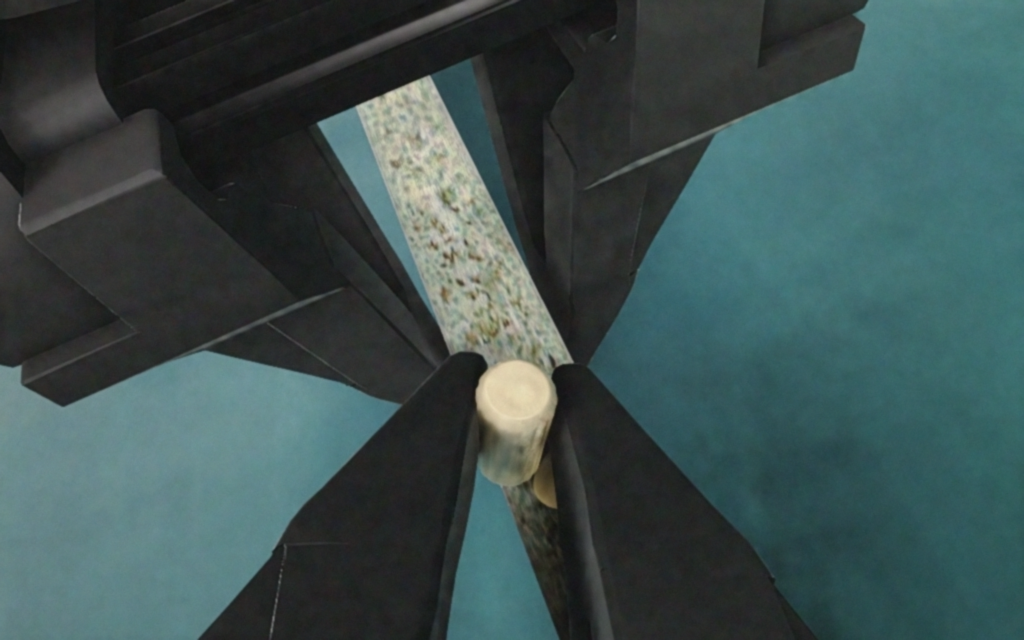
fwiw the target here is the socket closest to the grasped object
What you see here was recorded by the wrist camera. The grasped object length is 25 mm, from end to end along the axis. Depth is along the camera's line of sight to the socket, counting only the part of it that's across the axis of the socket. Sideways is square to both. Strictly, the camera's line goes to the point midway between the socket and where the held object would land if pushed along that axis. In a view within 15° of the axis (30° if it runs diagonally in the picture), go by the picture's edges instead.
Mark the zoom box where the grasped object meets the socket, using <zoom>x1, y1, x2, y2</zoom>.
<zoom>390, 250, 690, 550</zoom>
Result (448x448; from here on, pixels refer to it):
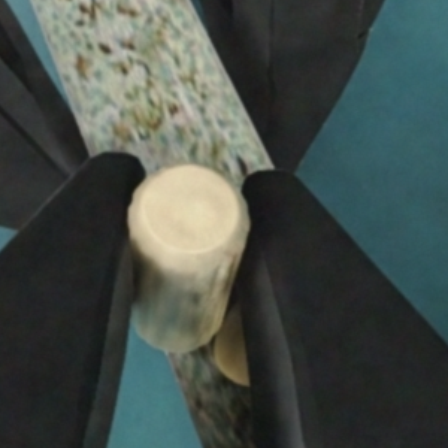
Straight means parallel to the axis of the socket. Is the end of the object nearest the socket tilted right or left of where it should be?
left
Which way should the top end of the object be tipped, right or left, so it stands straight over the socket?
It should be tipped left.
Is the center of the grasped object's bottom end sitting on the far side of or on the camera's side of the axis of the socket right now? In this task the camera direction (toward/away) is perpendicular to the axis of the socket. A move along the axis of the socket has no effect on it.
Far side
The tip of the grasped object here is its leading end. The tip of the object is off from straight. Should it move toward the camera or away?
toward
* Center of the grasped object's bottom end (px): (174, 312)
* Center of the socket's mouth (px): (259, 338)
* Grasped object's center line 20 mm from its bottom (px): (187, 231)
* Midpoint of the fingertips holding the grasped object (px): (195, 202)
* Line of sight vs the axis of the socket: 21.6 deg
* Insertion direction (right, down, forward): [0.19, 0.53, 0.83]
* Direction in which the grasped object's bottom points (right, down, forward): [-0.05, 0.44, 0.89]
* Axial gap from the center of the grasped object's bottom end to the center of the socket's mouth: 3.8 mm
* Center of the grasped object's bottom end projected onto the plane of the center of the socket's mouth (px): (183, 329)
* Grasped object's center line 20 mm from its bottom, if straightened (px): (116, 204)
